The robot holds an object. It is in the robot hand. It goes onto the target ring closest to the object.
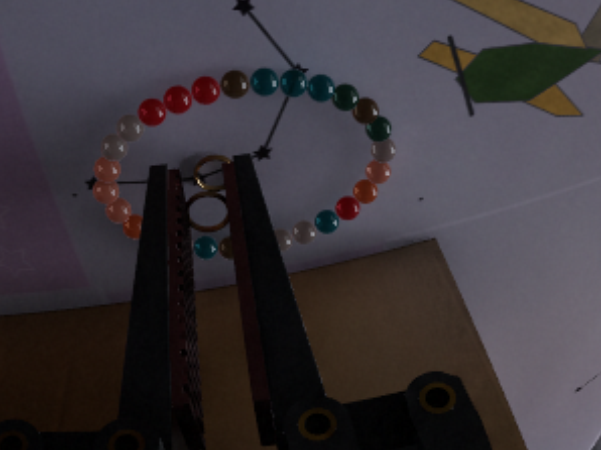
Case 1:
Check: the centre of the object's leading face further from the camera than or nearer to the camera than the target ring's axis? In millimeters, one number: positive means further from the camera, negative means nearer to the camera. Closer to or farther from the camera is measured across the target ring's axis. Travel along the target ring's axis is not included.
-0.8
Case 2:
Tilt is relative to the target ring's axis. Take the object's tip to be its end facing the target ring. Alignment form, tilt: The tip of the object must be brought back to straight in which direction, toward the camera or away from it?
The tip must be brought back 7° toward the camera.
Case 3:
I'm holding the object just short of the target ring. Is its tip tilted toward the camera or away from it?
Away from the camera.
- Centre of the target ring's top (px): (216, 176)
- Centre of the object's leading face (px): (206, 210)
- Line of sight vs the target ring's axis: 36°
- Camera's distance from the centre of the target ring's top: 17.7 cm
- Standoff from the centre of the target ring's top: 16.0 mm
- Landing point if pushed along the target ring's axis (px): (203, 175)
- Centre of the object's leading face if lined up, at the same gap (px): (220, 211)
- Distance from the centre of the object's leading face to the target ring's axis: 3.9 mm
